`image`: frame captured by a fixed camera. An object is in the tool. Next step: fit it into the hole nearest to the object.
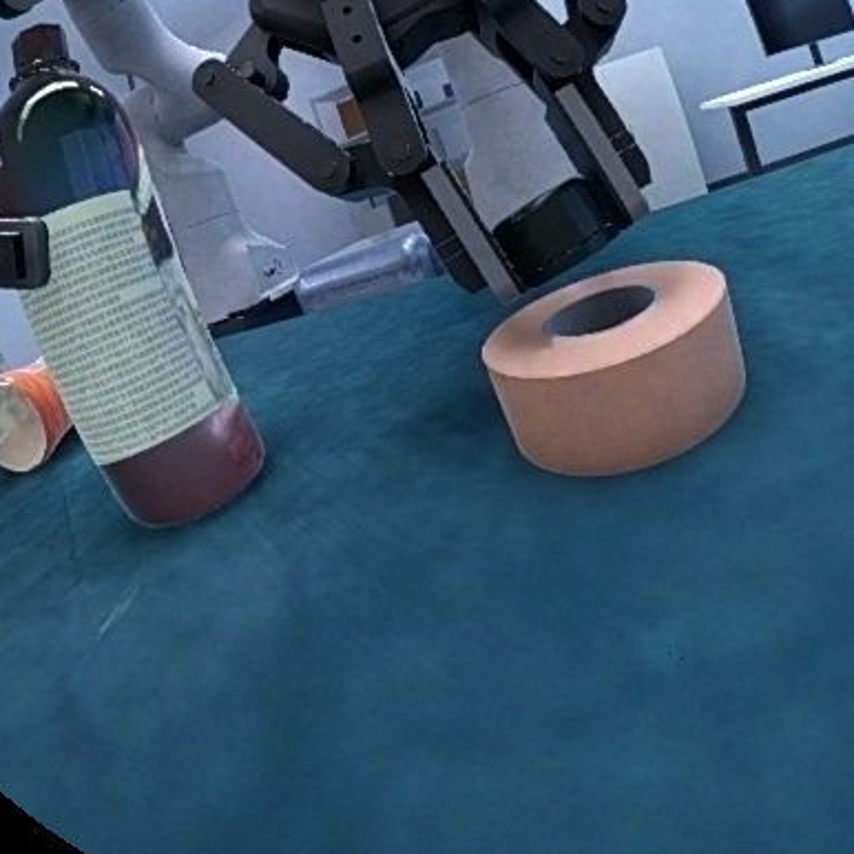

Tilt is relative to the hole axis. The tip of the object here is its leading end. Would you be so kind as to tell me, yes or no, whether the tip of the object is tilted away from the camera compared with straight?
No
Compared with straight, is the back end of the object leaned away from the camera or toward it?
Away from the camera
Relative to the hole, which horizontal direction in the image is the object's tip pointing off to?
Right
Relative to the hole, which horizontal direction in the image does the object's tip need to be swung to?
Left
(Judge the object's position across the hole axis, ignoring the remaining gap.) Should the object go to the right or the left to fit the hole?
It should go to the right.
